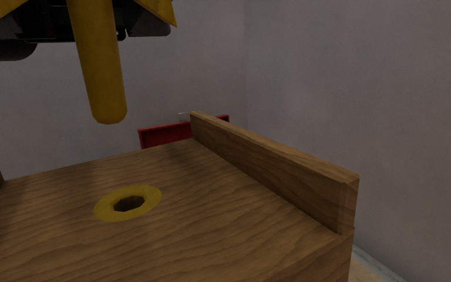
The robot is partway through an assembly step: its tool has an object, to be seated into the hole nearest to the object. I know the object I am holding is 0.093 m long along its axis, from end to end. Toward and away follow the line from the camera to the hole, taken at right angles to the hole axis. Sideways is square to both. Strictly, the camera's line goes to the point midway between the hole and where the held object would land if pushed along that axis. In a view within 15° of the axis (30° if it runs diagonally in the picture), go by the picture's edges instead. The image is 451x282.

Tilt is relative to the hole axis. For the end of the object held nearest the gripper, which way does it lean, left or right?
right
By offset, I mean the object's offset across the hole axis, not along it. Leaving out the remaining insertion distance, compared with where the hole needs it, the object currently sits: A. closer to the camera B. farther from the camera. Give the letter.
A
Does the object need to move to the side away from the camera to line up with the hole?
Yes
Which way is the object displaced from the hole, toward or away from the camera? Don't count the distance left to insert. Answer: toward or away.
toward
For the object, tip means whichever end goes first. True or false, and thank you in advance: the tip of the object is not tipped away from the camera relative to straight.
False
